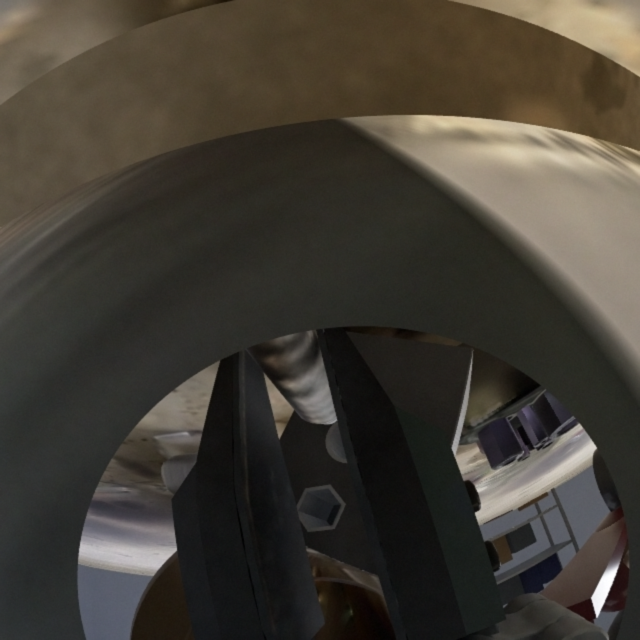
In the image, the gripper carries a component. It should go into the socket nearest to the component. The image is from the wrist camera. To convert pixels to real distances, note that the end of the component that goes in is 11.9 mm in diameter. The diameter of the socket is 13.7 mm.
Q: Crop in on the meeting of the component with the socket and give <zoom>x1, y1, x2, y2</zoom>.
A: <zoom>230, 300, 430, 500</zoom>
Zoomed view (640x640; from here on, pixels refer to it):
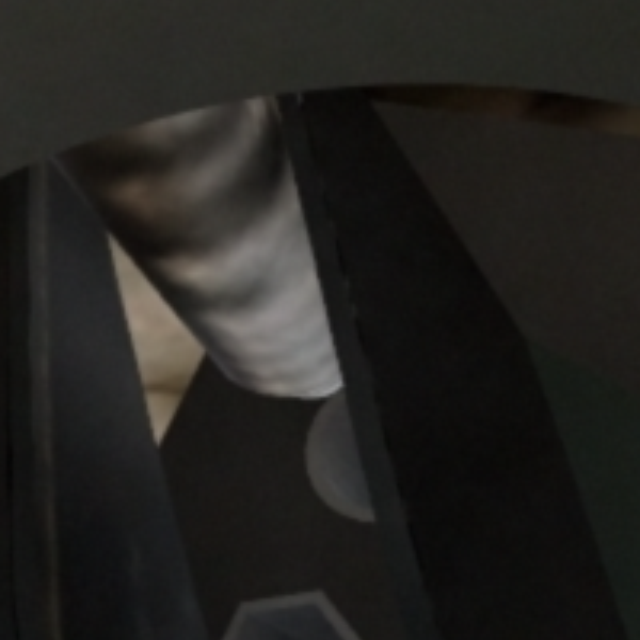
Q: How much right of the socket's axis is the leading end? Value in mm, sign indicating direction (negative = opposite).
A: 1.0
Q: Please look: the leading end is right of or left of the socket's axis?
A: Right
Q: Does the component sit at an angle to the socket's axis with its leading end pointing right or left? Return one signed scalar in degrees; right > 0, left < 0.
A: -1
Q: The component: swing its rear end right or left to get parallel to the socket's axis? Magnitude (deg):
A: 1° left
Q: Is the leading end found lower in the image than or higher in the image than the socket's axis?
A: Lower
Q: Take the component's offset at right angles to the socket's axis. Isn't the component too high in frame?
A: No
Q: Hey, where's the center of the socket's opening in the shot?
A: (384, 444)
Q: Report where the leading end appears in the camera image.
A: (319, 366)
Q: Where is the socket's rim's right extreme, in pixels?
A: (452, 433)
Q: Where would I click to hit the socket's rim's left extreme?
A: (317, 453)
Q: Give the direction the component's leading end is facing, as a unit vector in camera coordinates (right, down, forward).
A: [0.31, 0.66, 0.69]
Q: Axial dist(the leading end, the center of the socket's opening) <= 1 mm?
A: No
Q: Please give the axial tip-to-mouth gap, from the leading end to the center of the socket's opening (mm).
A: 24.2
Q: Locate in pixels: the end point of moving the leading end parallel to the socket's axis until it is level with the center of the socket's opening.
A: (395, 466)
